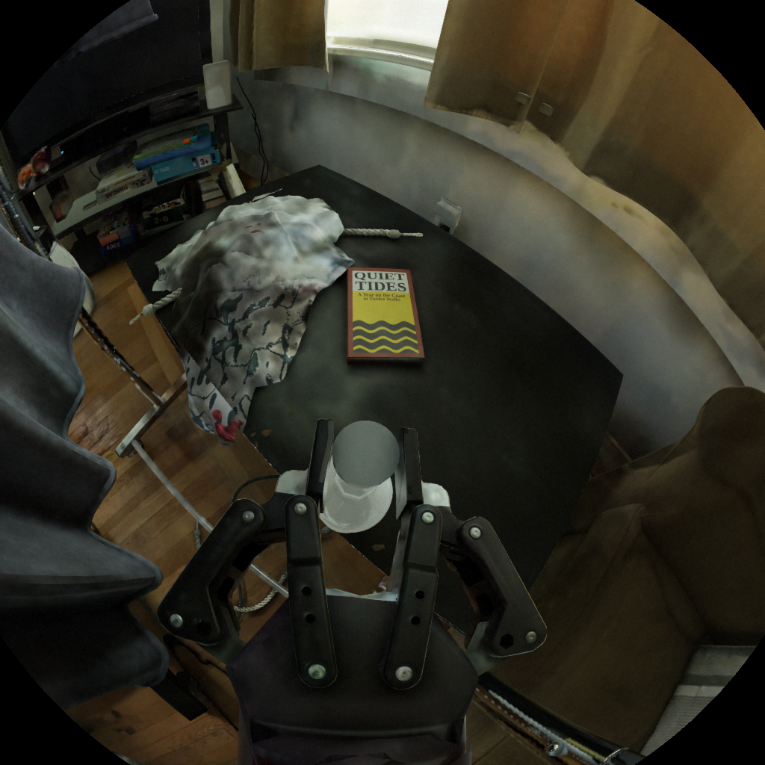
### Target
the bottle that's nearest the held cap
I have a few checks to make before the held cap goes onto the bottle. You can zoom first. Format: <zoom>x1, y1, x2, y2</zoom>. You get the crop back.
<zoom>310, 430, 420, 540</zoom>
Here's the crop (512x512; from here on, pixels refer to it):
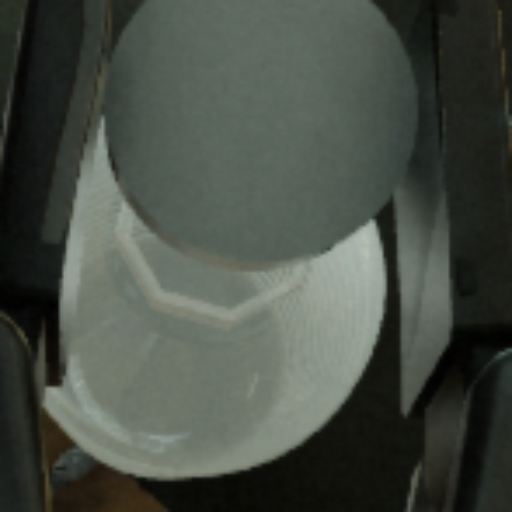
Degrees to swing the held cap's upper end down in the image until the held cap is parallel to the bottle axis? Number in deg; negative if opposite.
-4
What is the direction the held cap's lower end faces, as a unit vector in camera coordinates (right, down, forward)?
[-0.14, 0.40, 0.91]
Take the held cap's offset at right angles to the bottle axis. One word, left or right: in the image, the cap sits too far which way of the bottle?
right
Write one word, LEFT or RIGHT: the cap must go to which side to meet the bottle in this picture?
LEFT
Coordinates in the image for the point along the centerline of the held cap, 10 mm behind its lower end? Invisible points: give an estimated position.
(260, 108)
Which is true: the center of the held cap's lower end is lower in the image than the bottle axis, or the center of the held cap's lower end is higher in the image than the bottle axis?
Higher
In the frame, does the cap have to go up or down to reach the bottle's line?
It has to go down in the frame.
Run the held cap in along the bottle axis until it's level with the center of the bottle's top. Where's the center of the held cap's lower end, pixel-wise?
(228, 185)
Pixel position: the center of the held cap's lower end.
(251, 127)
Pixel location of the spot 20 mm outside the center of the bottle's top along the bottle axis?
(232, 186)
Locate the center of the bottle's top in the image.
(219, 220)
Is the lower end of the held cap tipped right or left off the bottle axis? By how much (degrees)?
0°
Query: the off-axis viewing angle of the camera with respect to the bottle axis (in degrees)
11
